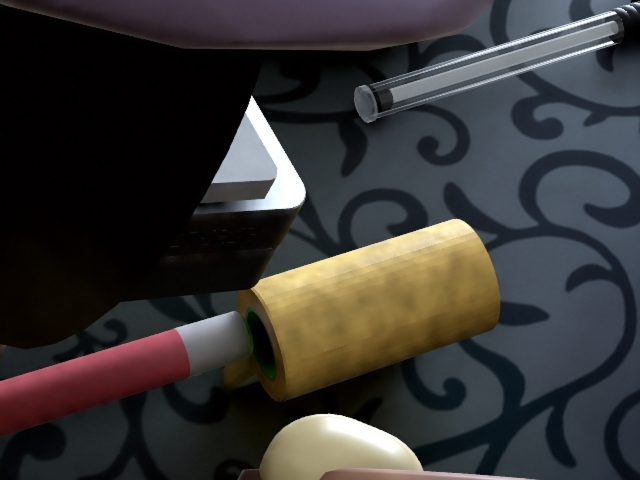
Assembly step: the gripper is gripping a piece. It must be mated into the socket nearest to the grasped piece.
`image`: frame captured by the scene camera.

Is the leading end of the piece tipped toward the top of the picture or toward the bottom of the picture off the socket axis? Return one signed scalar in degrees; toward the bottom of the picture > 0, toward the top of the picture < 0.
1
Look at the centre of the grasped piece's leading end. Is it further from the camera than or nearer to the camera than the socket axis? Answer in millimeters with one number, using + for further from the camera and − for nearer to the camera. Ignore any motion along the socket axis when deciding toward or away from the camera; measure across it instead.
9
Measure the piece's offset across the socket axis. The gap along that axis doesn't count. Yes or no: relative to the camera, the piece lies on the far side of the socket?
Yes
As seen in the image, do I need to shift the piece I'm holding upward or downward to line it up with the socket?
downward
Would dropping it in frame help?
Yes
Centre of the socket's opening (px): [260, 343]
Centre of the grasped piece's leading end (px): [245, 333]
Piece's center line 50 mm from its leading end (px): [35, 398]
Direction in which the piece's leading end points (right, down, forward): [0.90, -0.26, 0.35]
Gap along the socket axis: 0 mm
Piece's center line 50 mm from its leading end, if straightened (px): [35, 401]
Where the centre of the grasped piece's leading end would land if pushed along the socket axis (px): [246, 332]
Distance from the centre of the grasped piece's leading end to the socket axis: 9 mm
